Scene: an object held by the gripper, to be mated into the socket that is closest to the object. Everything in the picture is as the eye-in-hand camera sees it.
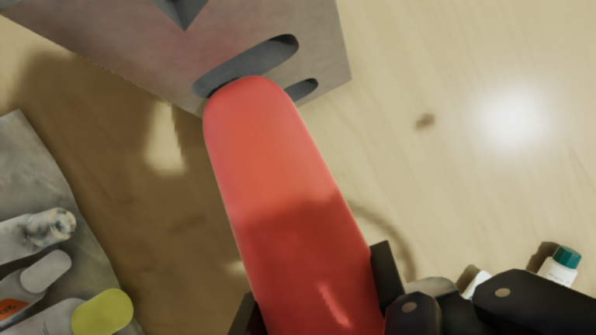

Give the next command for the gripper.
Move the object 6 mm right and 7 mm towards the camera. Then slide it straight in.
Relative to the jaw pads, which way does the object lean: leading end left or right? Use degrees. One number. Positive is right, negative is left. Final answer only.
-2.5
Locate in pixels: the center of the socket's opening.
(245, 68)
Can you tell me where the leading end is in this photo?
(234, 85)
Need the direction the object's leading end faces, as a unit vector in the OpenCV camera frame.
[-0.39, -0.90, 0.19]
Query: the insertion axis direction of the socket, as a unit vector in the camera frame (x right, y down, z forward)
[-0.41, -0.89, 0.19]
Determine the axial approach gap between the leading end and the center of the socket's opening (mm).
1
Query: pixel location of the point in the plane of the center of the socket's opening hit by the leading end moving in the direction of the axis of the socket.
(233, 82)
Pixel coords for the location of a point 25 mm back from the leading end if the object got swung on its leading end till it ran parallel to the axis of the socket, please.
(260, 145)
